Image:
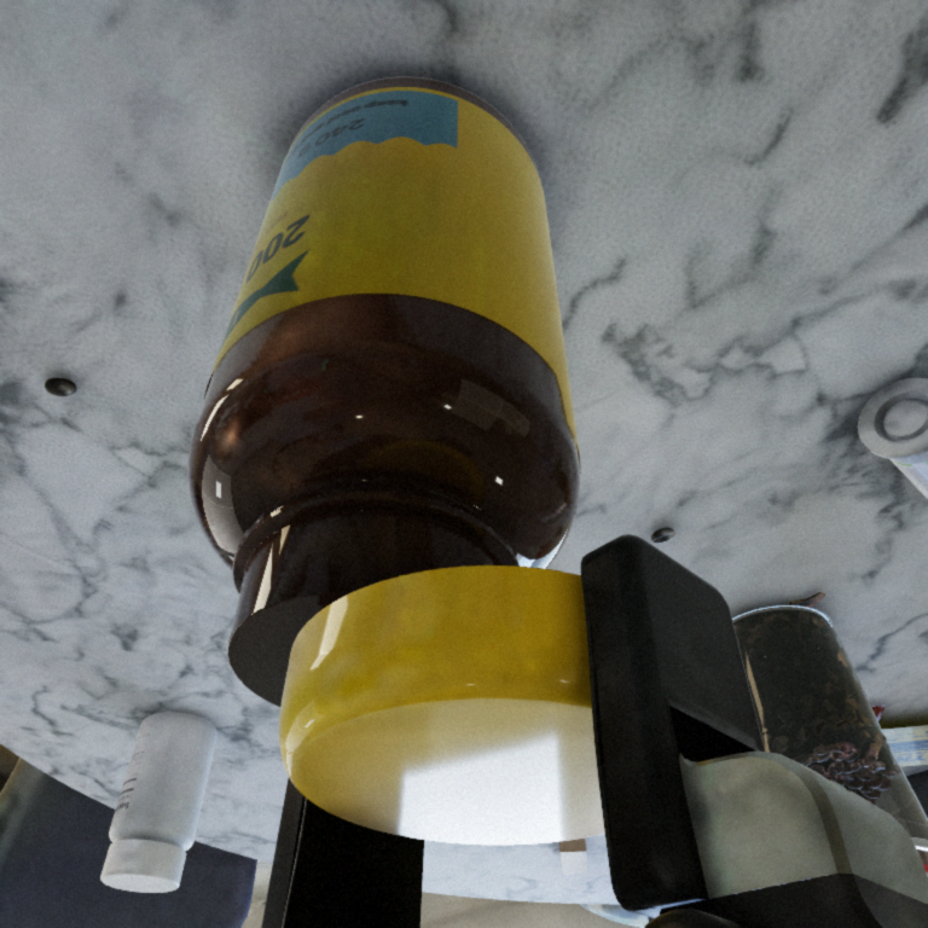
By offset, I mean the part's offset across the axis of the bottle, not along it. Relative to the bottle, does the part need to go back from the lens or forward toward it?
Back from the lens, 22.7 mm.

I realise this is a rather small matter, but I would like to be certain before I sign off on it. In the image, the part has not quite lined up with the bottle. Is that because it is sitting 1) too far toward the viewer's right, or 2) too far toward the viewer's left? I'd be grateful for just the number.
1

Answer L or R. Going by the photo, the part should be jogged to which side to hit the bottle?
L
